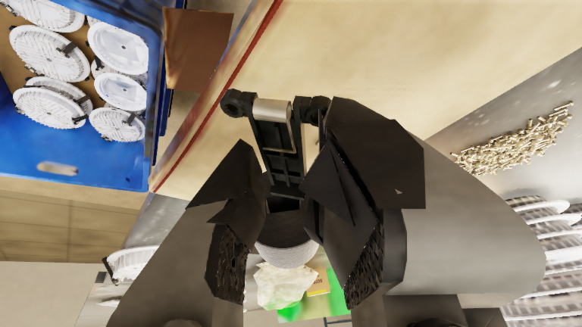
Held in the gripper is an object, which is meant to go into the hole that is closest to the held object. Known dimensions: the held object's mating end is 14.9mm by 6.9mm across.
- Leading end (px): (289, 190)
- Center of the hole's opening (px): (283, 203)
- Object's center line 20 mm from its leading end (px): (284, 165)
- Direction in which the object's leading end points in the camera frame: [0.09, 0.56, 0.82]
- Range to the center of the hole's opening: 10.5 cm
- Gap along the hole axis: 11.8 mm
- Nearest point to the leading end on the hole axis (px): (282, 191)
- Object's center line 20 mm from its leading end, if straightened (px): (287, 163)
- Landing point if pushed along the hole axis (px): (290, 202)

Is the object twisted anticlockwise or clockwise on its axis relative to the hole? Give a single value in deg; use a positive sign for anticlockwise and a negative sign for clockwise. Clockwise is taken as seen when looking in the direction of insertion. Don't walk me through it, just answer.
-21

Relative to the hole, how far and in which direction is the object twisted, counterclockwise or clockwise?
It's twisted 21° clockwise.

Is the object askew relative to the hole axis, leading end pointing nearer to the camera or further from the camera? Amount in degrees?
1° further

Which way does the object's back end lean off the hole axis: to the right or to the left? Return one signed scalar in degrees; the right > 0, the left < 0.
-4

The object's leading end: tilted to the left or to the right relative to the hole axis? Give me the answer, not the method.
Right

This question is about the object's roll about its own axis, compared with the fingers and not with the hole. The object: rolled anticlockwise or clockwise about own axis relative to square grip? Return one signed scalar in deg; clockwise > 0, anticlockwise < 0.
15

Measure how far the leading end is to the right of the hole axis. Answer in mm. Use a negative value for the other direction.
3.2
